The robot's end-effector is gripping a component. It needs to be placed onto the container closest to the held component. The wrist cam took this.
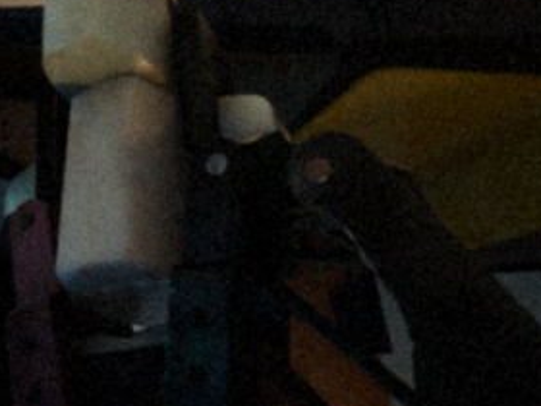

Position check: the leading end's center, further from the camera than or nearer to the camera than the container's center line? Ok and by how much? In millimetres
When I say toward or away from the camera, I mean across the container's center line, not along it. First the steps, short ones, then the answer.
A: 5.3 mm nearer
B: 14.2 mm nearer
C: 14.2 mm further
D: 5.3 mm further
Leading end at (146, 135), container at (115, 89)
Gap along the axis ≈ 5.4 mm
Pushed straight on, it lands at (145, 117)
Its miss has a component of 29.4 px further from the camera
Scale that way ≈ 2.07 px/mm
Offset = 29.4 / 2.07 = 14.2 mm
=> C

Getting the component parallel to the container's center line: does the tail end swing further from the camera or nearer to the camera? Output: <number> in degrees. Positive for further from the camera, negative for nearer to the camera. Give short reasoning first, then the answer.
If it were straight, the component would be seen about 63° from end-on
It's seen about 55° from end-on
Its tail end leans 63 - 55 = 8° nearer to the camera, so its leading end points further from the camera
=> +8

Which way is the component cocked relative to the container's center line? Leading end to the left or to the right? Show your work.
Leading end at (146, 135)
30 mm back along its center line: (145, 245)
If it were straight, that would be at (154, 250)
The difference has a component of 8.8 px to the left
At about 4.39 px/mm, that's 8.8 / 4.39 = 2.0 mm
Its tail end leans asin(2.0 / 30) = 4° that way, so its leading end points to the right
=> Right
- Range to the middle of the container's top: 12.8 cm
